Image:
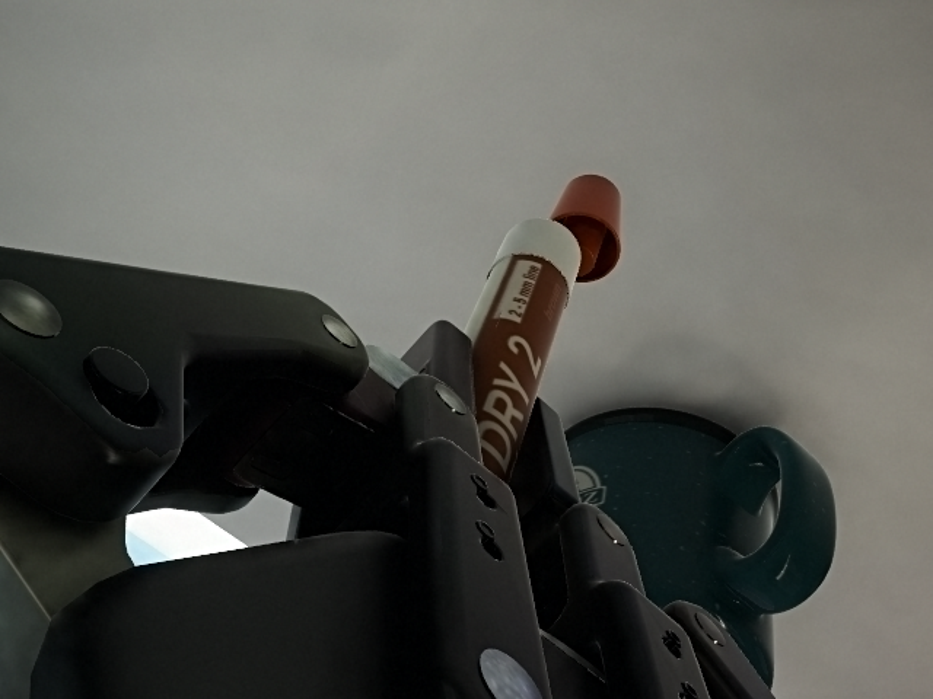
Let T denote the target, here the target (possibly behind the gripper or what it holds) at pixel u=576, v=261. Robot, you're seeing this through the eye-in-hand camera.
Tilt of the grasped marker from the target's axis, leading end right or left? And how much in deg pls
Right, 2 degrees
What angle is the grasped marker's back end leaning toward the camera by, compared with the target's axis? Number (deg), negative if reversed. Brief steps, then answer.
If it were straight, the grasped marker would be seen about 33° from end-on
It's seen about 30° from end-on
Its back end leans 33 - 30 = 3° toward the camera, so its leading end points away from the camera
Answer: +3
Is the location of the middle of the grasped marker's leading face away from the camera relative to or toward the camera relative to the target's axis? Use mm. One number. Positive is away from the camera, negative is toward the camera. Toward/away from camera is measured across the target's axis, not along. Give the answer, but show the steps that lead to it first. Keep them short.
Leading end at (541, 252), target at (576, 261)
Gap along the axis ≈ 4.1 mm
Pushed straight on, it lands at (544, 242)
Its miss has a component of 9.9 px toward the camera
Scale that way ≈ 3.77 px/mm
Offset = 9.9 / 3.77 = 2.6 mm
Answer: -2.6
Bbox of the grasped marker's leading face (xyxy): [502, 216, 581, 286]
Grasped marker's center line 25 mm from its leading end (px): (519, 311)
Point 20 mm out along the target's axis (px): (563, 311)
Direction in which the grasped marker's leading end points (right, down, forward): [0.24, -0.56, 0.79]
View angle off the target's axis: 33 degrees
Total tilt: 3 degrees
